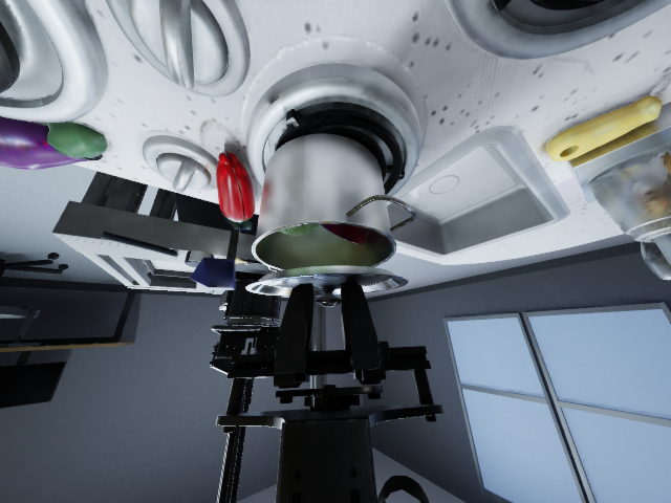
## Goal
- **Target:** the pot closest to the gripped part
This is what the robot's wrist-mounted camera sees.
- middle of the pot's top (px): (325, 257)
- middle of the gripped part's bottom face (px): (328, 280)
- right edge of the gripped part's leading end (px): (392, 278)
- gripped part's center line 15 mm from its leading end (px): (328, 304)
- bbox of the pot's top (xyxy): [250, 222, 396, 275]
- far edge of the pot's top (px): (326, 275)
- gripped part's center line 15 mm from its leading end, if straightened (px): (328, 304)
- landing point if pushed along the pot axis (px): (327, 257)
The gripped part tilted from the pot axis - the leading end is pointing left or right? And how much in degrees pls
left, 1 degree
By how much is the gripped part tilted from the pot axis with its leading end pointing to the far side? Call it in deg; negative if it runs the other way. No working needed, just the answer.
-4
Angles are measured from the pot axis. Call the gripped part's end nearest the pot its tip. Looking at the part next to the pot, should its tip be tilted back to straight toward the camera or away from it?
Its tip should be tilted back away from the camera.
